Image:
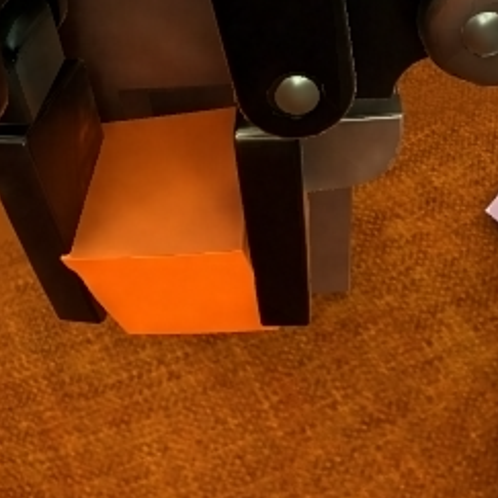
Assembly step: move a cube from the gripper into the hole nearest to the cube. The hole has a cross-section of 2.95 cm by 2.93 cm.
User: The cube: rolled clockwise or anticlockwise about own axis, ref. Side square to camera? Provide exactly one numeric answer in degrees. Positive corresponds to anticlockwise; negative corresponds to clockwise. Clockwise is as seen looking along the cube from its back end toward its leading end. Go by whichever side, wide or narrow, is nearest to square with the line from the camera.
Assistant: 21

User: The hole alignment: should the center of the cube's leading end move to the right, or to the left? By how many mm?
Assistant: 4.2 mm right

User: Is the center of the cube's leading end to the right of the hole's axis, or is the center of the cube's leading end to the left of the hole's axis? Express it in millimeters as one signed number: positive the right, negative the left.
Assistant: -4.2

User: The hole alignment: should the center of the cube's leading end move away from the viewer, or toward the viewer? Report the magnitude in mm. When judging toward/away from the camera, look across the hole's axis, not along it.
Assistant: 1.0 mm toward

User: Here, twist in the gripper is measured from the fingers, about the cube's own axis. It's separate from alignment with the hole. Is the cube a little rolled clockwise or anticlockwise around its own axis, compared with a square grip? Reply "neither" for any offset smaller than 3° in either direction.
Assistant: anticlockwise

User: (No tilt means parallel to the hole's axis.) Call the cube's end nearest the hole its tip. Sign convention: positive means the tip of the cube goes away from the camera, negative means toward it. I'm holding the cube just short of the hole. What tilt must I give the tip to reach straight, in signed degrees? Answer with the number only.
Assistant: 8

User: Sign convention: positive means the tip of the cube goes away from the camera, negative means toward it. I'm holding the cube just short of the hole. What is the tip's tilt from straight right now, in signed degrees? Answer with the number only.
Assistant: -8

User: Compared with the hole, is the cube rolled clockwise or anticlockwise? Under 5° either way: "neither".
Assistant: anticlockwise

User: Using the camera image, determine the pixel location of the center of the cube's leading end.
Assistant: [192, 165]

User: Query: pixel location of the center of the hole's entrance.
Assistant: [219, 156]

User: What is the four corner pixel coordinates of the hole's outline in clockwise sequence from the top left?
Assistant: [117, 89], [301, 79], [310, 211], [152, 215]

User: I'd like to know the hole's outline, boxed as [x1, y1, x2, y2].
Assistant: [117, 79, 310, 215]

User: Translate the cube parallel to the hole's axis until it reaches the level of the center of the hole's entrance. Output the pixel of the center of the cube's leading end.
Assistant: [194, 156]

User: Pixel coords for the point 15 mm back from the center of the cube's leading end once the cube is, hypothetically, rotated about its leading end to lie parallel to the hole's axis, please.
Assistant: [181, 231]
